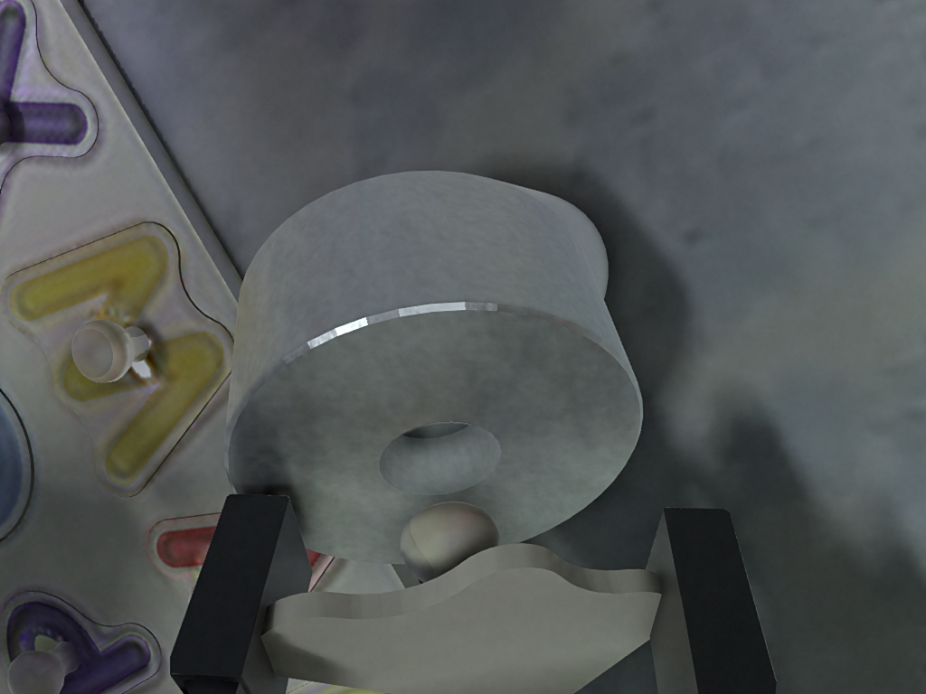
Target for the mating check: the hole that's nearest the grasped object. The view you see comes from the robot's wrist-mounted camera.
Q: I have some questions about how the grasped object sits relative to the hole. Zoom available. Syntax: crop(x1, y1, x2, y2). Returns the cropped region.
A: crop(310, 380, 620, 690)
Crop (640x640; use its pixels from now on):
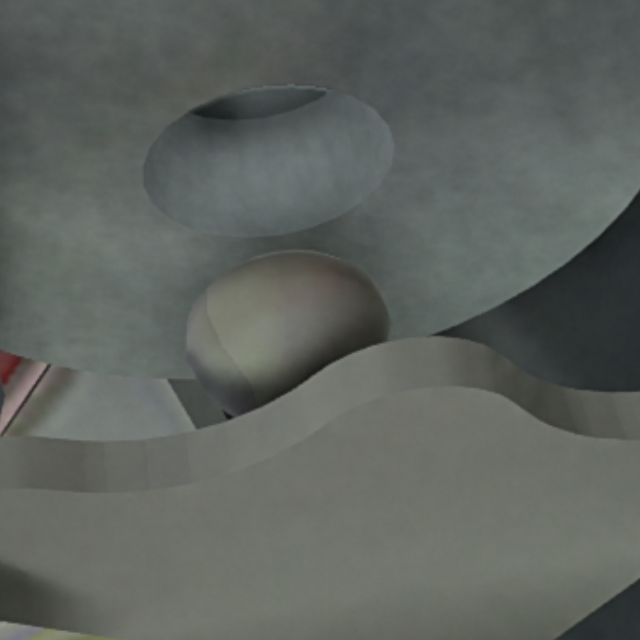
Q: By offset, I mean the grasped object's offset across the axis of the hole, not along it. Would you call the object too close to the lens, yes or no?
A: No
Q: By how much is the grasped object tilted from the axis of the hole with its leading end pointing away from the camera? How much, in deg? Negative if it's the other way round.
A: +5
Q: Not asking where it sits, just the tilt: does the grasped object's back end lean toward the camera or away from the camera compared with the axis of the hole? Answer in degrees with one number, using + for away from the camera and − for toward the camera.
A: -5
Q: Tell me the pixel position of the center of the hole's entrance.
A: (269, 165)
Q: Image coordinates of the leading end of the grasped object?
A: (279, 286)
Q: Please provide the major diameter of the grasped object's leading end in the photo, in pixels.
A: 172 px
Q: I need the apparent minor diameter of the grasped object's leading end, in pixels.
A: 103 px
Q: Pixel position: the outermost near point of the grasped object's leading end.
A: (271, 233)
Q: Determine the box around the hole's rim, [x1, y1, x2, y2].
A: [142, 84, 394, 237]
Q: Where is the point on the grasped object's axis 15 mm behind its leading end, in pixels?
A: (318, 508)
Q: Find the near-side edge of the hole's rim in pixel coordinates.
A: (258, 87)
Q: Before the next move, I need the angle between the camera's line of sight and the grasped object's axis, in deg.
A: 54°
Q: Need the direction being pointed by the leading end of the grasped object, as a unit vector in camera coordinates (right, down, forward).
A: [-0.16, -0.65, 0.75]
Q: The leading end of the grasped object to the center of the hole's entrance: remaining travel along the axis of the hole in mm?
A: 2.9 mm
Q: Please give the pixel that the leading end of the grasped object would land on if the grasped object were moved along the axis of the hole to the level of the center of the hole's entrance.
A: (273, 246)
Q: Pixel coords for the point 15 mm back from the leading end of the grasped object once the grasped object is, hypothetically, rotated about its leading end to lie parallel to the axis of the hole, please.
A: (313, 519)
